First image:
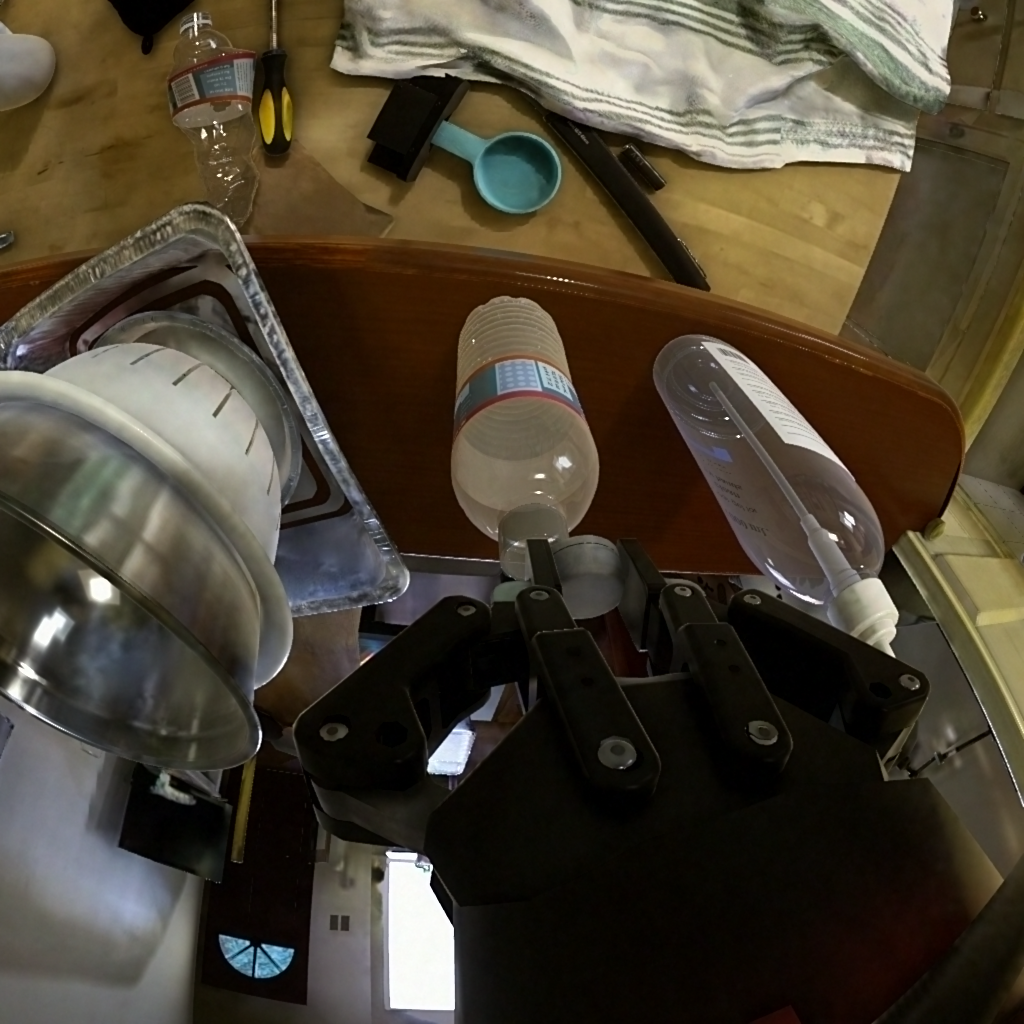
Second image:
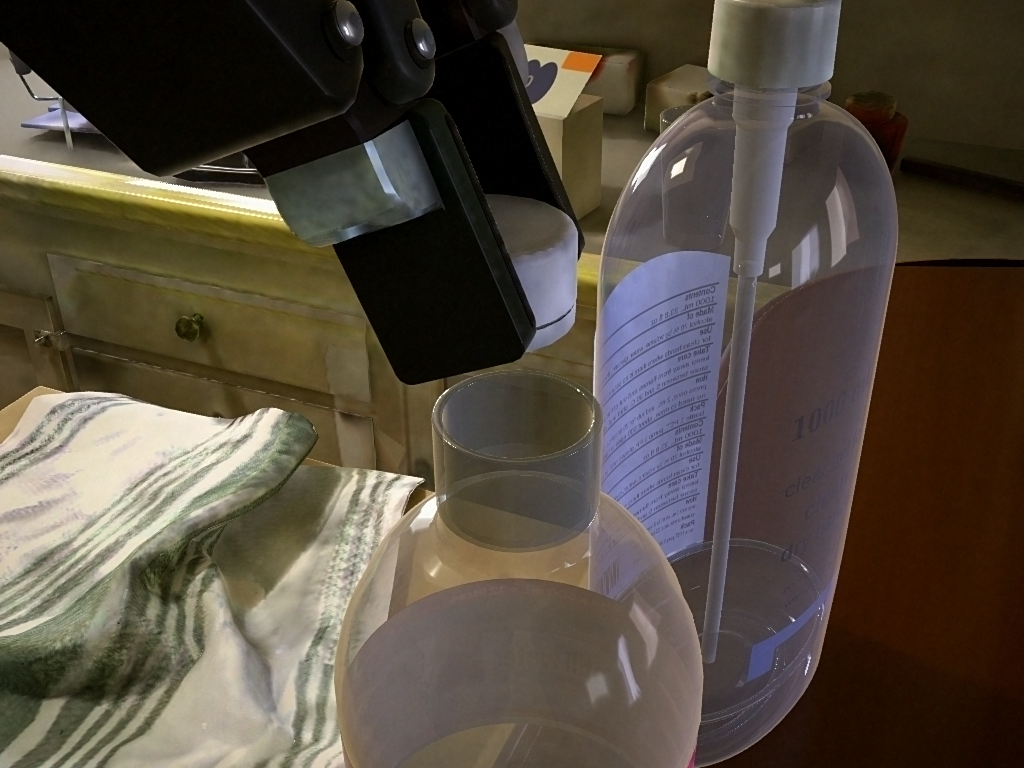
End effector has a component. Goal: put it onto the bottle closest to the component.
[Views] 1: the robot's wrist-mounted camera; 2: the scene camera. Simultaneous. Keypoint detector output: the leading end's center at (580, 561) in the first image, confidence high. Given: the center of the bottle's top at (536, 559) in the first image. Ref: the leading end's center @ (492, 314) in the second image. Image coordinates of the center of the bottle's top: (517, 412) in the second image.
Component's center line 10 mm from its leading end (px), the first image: (584, 584)
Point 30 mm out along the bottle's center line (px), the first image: (544, 629)
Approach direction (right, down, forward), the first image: [-0.06, -0.68, 0.74]
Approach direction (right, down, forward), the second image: [0.00, 0.85, 0.52]
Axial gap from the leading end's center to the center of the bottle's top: 8.5 mm
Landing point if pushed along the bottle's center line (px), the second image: (492, 361)
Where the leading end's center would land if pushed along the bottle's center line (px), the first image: (576, 543)
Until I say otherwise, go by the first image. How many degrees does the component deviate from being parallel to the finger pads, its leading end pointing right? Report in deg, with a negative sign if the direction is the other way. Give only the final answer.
-1
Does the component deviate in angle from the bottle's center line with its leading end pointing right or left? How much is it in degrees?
0°
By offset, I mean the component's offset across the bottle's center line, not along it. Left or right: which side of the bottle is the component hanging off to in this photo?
right
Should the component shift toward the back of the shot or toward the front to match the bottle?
Toward the back
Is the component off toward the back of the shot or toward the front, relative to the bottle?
Toward the front
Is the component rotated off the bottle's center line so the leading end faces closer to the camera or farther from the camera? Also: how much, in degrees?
1° closer
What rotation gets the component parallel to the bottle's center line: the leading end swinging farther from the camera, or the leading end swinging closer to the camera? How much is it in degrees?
1° farther
